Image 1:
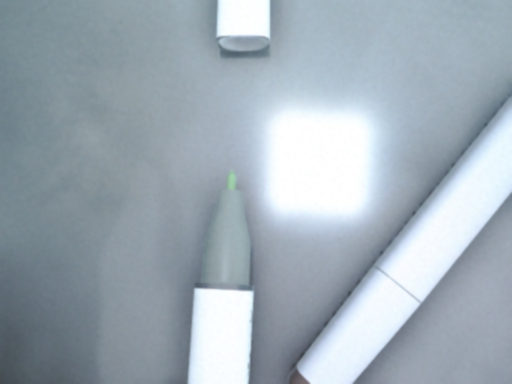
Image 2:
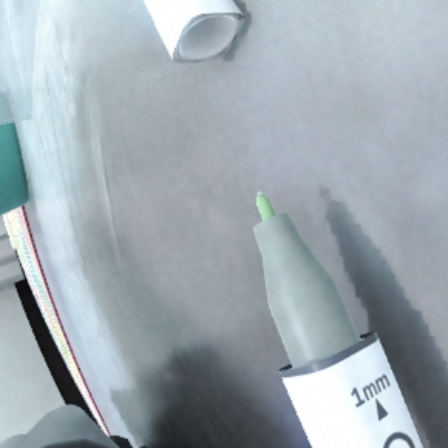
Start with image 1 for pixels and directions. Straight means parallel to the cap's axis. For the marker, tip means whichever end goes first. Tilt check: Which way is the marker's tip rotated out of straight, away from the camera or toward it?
The tip is rotated 6° away from the camera.
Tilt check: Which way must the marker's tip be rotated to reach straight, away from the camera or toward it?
The tip must be rotated 6° toward the camera.
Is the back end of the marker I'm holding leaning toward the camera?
Yes.
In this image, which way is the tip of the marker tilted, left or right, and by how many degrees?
Right, 2 degrees
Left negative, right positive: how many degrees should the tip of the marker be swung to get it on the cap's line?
-2°
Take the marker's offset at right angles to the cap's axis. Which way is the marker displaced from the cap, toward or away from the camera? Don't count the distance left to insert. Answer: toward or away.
toward
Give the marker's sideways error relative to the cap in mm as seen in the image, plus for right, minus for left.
-3 mm
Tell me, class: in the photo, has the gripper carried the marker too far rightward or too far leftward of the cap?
It has carried it too far leftward.
